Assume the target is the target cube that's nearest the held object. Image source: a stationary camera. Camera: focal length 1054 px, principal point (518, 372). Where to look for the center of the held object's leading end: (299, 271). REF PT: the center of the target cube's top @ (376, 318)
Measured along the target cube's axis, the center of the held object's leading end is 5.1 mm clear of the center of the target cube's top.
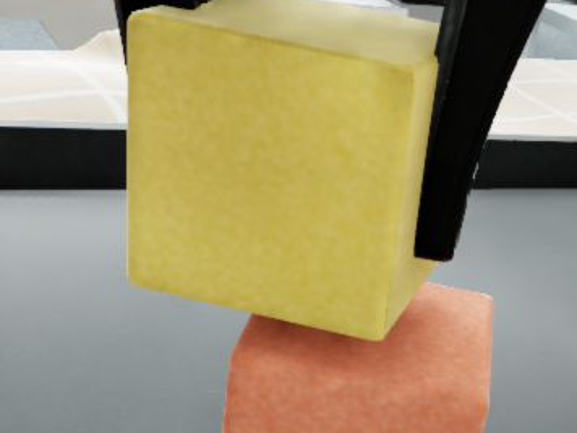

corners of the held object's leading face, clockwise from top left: (123, 287), (233, 211), (445, 258), (381, 347)
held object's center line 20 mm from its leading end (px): (310, 132)
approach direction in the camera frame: [-0.21, 0.86, 0.47]
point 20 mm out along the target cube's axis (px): (398, 188)
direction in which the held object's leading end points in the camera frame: [-0.17, 0.88, 0.44]
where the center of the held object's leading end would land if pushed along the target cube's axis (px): (295, 303)
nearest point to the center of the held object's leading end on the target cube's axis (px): (381, 286)

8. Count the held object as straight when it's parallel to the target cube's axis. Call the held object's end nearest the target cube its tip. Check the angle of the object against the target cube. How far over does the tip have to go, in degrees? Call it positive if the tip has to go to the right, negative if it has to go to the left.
-2.5°

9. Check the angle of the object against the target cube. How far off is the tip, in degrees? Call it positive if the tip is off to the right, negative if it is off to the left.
+2.5°

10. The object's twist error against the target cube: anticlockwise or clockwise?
The twist error is clockwise.

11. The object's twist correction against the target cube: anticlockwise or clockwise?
The twist correction is anticlockwise.

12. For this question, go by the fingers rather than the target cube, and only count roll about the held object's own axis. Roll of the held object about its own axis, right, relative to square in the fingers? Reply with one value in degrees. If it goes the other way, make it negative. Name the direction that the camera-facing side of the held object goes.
-9.0

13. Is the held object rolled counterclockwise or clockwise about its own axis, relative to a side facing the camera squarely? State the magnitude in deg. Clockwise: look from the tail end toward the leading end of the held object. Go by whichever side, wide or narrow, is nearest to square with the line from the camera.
18.6° clockwise

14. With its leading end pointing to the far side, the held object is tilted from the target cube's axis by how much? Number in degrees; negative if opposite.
-2.1

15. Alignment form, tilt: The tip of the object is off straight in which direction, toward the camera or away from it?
The tip is off straight by 2.1° toward the camera.
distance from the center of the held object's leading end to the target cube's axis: 12 mm
